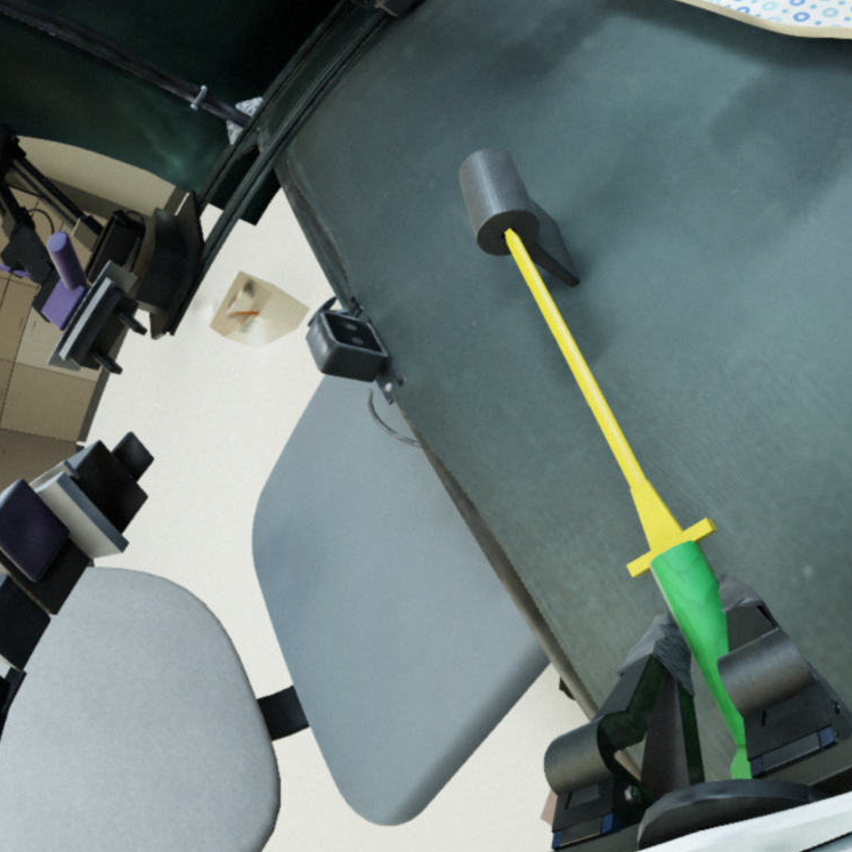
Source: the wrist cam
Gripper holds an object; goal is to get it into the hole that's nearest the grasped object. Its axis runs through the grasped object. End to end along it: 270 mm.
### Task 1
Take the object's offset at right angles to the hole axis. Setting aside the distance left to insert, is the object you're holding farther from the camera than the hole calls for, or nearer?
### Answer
Nearer

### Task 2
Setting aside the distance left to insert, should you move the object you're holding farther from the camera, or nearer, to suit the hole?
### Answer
Farther

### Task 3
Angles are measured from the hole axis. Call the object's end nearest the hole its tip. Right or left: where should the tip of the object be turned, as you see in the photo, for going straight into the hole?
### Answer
right

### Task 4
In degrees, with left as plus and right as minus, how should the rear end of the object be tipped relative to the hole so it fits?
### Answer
+6°

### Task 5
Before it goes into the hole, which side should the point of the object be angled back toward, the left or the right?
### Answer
It should be angled back toward the right.
